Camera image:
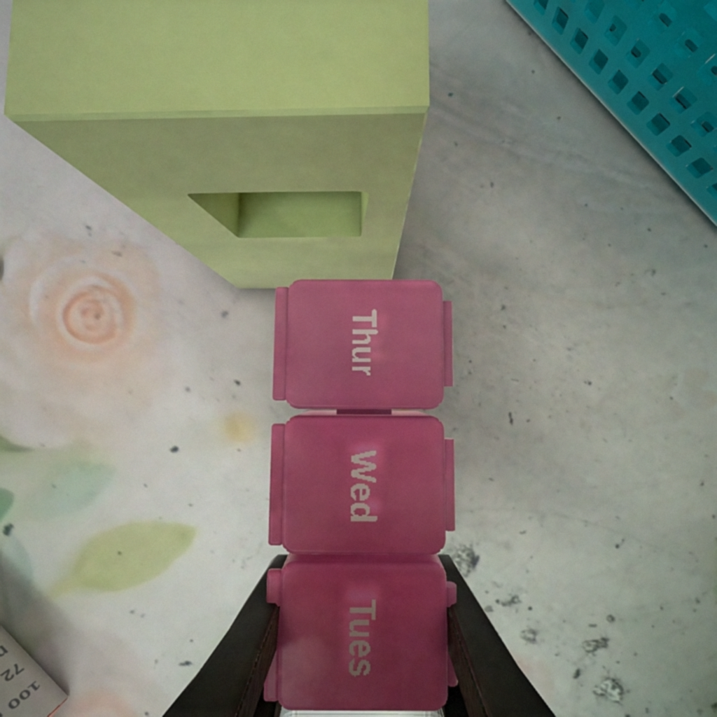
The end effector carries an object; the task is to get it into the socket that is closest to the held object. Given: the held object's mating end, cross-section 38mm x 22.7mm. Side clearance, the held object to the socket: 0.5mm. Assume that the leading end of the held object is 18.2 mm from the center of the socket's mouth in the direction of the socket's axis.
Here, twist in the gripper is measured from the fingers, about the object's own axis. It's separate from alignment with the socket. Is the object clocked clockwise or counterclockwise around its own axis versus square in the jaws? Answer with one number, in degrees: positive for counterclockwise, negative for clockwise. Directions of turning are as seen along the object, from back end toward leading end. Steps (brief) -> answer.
Across its leading end, its midline runs from (297, 292) to (431, 292)
Square in the fingers, that would run from (297, 292) to (431, 292)
So it's rolled about 0°
Final answer: 0
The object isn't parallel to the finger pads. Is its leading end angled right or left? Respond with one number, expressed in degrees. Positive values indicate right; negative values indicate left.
-1
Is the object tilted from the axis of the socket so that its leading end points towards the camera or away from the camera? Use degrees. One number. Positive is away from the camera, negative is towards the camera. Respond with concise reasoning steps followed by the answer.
If it were straight, the object would be seen about 76° from end-on
It's seen about 74° from end-on
Its back end leans 76 - 74 = 2° towards the camera, so its leading end points away from the camera
Final answer: 2
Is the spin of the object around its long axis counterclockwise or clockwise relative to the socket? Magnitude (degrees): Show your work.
Across its leading end, its midline runs from (297, 292) to (431, 292)
Matched to the socket, that would run from (298, 292) to (431, 292)
So it's rolled about 1° clockwise
Final answer: Clockwise, 1 degree
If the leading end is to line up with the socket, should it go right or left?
Left
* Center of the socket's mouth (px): (288, 217)
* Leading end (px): (364, 292)
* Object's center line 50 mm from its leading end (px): (364, 505)
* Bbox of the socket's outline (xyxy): [188, 191, 367, 237]
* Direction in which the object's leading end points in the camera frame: [0.00, -1.00, 0.09]
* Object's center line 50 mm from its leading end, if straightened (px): (364, 504)
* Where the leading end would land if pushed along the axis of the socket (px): (364, 220)
